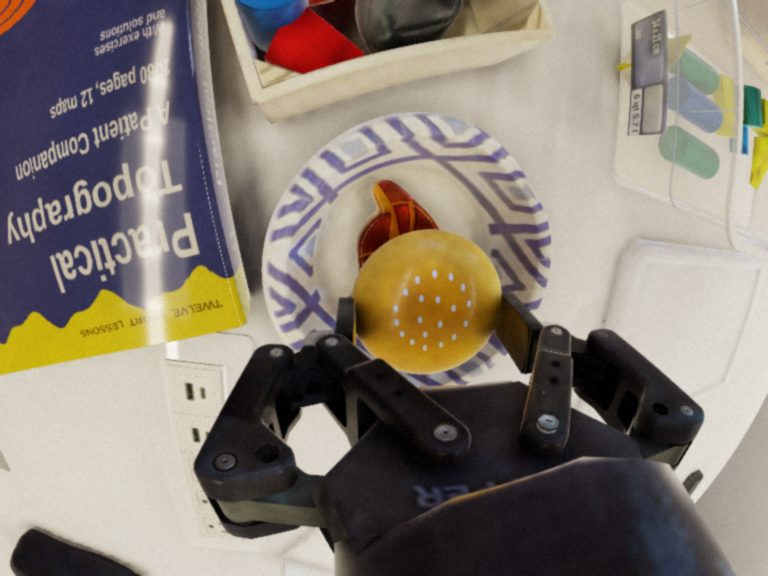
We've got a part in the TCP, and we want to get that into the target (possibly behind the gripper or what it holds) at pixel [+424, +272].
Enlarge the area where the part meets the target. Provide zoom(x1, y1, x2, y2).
zoom(220, 60, 660, 500)
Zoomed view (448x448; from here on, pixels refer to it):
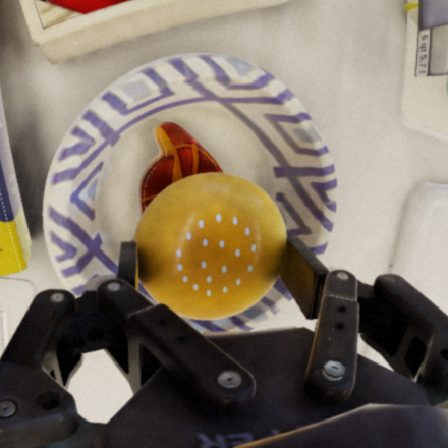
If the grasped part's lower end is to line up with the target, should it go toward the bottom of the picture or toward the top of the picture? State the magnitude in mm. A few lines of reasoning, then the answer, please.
Leading end at (211, 249), target at (208, 216)
Gap along the axis ≈ 8.7 mm
Pushed straight in, it lands at (205, 242)
Its miss has a component of 26.3 px toward the bottom of the picture
Scale that way ≈ 1.98 px/mm
Offset = 26.3 / 1.98 = 13.3 mm
=> Up, 13.3 mm
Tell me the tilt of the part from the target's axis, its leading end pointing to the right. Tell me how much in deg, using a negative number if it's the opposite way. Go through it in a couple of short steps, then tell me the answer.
Leading end at (211, 249)
10 mm back along its center line: (215, 257)
If it were straight, that would be at (218, 257)
The difference has a component of 2.8 px to the left
At about 2.17 px/mm, that's 2.8 / 2.17 = 1.3 mm
Its tail end leans asin(1.3 / 10) = 7° that way, so its leading end points to the right
=> 7
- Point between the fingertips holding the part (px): (209, 252)
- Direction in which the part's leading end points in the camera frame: [-0.07, -0.33, 0.94]
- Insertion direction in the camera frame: [-0.20, -0.33, 0.92]
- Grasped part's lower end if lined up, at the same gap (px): (214, 221)
